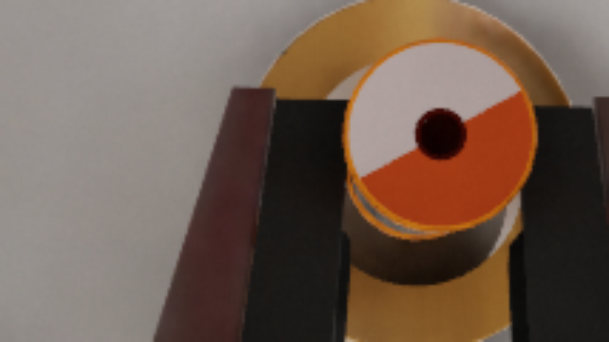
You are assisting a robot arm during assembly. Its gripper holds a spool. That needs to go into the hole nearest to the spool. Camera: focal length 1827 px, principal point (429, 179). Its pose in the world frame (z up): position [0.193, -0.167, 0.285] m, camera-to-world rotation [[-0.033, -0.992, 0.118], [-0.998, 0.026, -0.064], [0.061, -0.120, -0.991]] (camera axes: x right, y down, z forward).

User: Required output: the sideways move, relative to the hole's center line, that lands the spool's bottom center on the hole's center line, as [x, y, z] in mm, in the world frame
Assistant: [0.1, 0.3, 0.0]
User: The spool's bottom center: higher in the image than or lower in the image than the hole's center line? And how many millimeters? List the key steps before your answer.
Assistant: Bottom at (417, 167), hole at (413, 171)
Gap along the axis ≈ 3.8 mm
Pushed straight in, it lands at (415, 171)
Its miss has a component of 0.4 px toward the bottom of the picture
Scale that way ≈ 8.0 px/mm
Offset = 0.4 / 8.0 = 0.0 mm
So: 0.0 mm
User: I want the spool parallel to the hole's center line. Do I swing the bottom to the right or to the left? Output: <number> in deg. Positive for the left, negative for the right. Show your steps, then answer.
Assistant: Bottom at (417, 167)
50 mm back along its center line: (436, 140)
If it were straight, that would be at (445, 101)
The difference has a component of 9.0 px to the left
At about 10.52 px/mm, that's 9.0 / 10.52 = 0.9 mm
Its back end leans asin(0.9 / 50) = 1° that way, so its bottom points to the right
So: 1
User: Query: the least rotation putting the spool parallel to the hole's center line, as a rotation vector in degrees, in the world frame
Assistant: [1, 4, 0]
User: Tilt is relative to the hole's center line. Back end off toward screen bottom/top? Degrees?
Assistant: Toward screen bottom, 4°
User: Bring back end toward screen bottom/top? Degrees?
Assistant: Toward screen top, 4°
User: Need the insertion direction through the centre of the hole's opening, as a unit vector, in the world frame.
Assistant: [0.00, 0.00, -1.00]
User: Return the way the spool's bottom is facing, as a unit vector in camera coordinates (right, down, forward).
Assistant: [-0.04, 0.05, 1.00]
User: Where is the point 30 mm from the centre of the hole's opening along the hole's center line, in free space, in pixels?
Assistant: (427, 136)
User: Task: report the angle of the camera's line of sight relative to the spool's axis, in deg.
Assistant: 4°
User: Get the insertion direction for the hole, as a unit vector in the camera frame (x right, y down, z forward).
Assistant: [-0.06, 0.12, 0.99]
